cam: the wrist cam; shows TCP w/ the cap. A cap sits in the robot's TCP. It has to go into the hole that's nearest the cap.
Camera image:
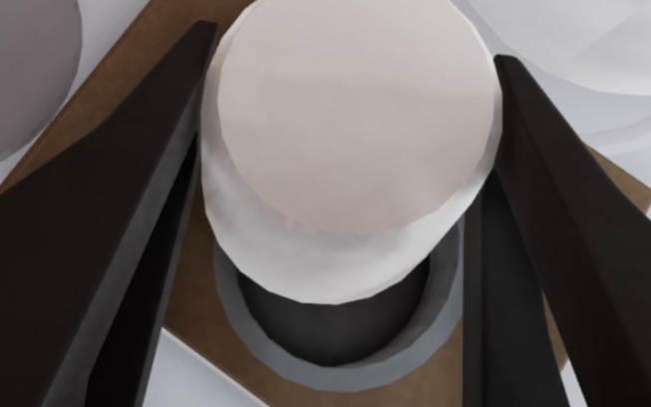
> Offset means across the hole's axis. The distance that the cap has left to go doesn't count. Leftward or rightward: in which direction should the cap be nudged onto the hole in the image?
Rightward
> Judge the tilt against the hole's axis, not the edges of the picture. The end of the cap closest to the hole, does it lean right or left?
It leans right.
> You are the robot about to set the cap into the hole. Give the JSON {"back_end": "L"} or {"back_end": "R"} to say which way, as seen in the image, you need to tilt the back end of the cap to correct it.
{"back_end": "R"}
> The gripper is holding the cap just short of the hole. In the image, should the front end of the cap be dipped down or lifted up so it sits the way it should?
up
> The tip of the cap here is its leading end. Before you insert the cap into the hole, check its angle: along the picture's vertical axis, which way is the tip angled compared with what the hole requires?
Down
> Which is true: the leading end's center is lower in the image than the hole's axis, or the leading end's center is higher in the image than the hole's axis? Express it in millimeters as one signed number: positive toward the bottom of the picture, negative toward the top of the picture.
-7.9
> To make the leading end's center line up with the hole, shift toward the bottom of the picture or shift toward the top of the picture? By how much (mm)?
down, 7.9 mm
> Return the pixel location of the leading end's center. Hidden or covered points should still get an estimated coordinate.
[329, 171]
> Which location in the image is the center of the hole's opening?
[348, 243]
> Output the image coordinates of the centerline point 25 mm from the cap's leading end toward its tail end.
[351, 108]
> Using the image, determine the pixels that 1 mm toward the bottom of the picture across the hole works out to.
6.3
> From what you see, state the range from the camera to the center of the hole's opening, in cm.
16.1 cm
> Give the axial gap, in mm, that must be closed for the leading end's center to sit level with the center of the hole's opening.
Can't tell exactly from nearly end-on: roughly 7 to 24 mm. A side view would settle it.
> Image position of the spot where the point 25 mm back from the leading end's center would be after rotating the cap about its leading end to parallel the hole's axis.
[365, 134]
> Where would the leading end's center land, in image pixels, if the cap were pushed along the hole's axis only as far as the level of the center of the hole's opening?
[307, 192]
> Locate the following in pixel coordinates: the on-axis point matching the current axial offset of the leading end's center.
[375, 228]
